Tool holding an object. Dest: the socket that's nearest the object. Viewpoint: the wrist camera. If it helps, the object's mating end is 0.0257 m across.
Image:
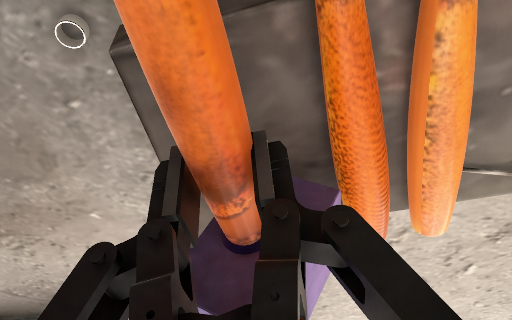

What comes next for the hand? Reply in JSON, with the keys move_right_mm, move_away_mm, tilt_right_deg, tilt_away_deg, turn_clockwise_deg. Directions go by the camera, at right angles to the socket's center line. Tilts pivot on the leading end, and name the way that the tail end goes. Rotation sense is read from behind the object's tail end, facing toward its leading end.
{"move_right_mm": 0.0, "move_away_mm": -2.0, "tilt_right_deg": 2, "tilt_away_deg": 8, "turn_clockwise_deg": 0}
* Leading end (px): (245, 226)
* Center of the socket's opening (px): (246, 231)
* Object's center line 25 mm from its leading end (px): (236, 201)
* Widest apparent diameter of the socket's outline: 54 px
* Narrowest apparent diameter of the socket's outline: 43 px
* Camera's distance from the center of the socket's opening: 21.1 cm
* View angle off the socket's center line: 37°
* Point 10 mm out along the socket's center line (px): (243, 219)
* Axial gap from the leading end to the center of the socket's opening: 1.7 mm
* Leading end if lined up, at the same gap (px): (246, 229)
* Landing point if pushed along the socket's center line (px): (246, 228)
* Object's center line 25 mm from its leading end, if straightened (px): (236, 194)
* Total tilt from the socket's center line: 9°
